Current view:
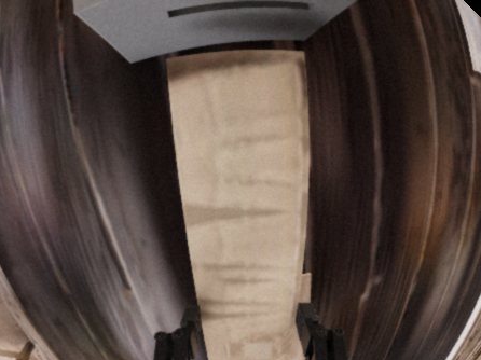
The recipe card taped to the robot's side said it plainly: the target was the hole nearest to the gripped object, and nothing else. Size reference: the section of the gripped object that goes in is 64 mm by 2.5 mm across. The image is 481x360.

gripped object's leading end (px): x=235, y=51
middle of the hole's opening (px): x=243, y=4
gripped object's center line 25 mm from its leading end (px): x=239, y=99
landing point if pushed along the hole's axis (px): x=225, y=10
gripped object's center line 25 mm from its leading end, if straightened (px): x=244, y=98

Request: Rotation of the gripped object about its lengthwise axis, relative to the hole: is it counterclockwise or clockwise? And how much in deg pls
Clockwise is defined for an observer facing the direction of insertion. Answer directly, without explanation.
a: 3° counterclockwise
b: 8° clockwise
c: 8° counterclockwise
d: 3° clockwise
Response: c

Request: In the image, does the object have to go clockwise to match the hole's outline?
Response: Yes.

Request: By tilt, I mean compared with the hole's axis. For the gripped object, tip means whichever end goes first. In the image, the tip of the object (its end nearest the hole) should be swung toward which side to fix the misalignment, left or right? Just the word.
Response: left

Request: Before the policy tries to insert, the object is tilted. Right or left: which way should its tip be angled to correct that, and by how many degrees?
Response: Left, 6 degrees

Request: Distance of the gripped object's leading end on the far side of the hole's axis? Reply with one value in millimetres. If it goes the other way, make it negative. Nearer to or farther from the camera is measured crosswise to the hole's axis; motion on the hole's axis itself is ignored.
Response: +2.9
